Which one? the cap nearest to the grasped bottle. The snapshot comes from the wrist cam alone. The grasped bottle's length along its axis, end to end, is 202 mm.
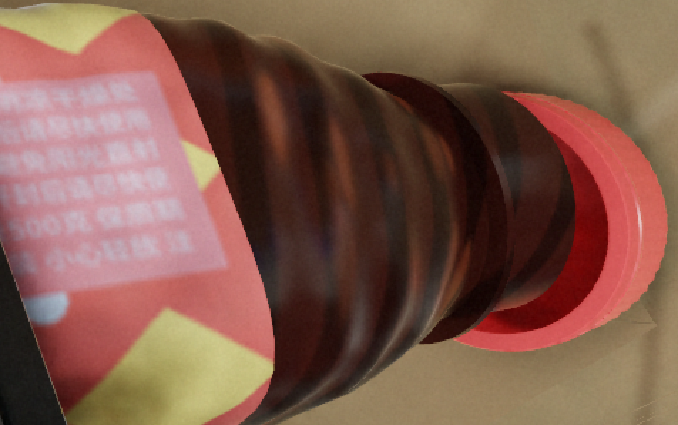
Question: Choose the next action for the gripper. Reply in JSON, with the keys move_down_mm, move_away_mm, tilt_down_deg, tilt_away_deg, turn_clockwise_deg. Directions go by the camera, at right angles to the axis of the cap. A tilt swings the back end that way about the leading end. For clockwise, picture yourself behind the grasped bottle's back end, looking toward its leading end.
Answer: {"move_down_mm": 4.0, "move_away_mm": 2.6, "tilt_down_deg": 0, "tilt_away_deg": -18, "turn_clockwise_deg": 0}

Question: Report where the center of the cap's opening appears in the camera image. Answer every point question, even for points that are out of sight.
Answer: (483, 220)

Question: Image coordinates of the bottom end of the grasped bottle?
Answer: (471, 195)

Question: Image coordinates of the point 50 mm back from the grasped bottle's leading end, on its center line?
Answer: (188, 234)

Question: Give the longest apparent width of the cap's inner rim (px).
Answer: 242 px

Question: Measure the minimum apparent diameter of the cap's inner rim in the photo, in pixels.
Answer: 215 px

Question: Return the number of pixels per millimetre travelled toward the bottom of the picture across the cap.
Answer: 6.7

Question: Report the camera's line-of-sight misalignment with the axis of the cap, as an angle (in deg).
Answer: 25 degrees

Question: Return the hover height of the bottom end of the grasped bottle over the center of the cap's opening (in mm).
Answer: 7 mm

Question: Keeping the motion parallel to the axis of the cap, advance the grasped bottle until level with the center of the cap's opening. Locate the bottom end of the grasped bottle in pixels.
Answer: (493, 192)

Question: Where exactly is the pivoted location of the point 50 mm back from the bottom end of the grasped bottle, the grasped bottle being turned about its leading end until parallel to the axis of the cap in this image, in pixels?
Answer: (278, 221)
